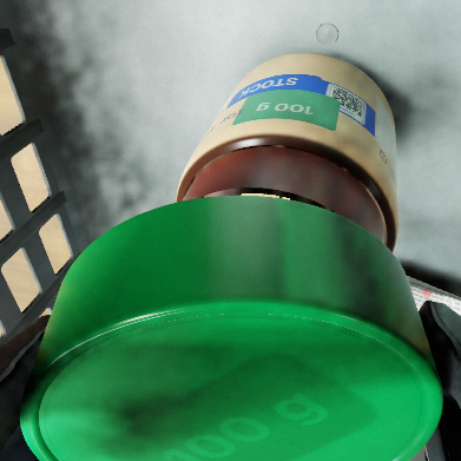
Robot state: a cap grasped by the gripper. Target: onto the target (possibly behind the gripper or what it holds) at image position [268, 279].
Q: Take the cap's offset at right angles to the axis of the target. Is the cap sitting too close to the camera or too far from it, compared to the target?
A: Too close
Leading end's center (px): (239, 329)
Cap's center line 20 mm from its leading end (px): (239, 433)
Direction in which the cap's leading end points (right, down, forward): [-0.07, -0.60, 0.80]
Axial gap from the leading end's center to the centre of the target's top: 29.0 mm
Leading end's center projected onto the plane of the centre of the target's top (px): (269, 232)
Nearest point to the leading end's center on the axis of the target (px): (241, 378)
